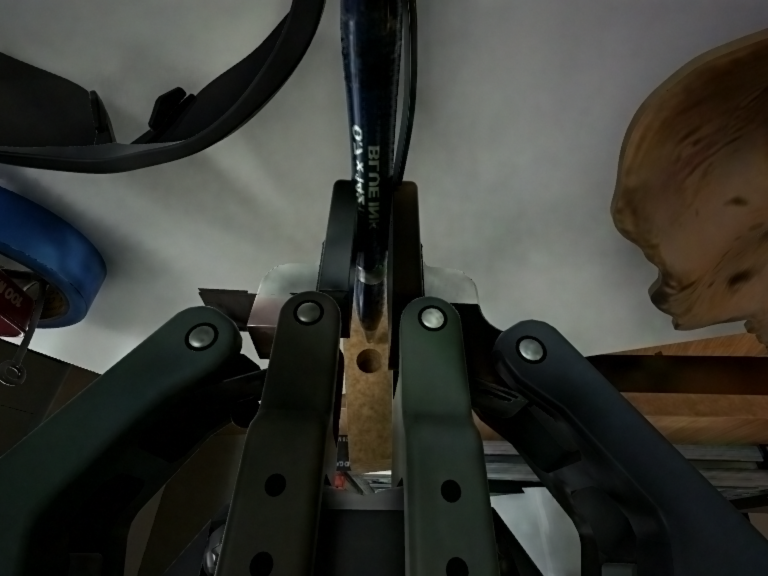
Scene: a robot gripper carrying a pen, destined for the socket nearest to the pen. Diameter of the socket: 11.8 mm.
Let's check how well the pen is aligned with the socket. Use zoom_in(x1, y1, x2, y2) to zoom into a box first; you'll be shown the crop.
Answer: zoom_in(320, 290, 420, 390)
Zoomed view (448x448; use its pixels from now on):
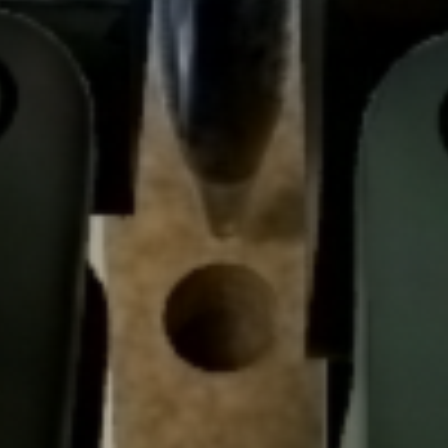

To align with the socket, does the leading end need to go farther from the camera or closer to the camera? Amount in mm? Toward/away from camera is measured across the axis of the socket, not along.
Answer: closer, 7 mm

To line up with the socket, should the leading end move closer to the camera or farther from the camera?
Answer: closer

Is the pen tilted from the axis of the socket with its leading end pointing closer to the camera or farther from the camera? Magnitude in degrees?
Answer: 0°

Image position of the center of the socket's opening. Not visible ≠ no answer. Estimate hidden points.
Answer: (222, 316)

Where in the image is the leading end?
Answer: (223, 228)

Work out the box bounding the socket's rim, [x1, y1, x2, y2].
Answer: [162, 262, 281, 373]

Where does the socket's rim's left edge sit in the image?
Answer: (162, 319)

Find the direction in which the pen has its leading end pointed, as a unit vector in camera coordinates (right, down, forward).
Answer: [-0.03, 0.56, 0.82]

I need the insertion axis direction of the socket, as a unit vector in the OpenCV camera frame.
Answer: [-0.02, 0.57, 0.82]

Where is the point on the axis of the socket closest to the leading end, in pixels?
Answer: (221, 295)

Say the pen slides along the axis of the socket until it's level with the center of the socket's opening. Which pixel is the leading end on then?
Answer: (223, 251)
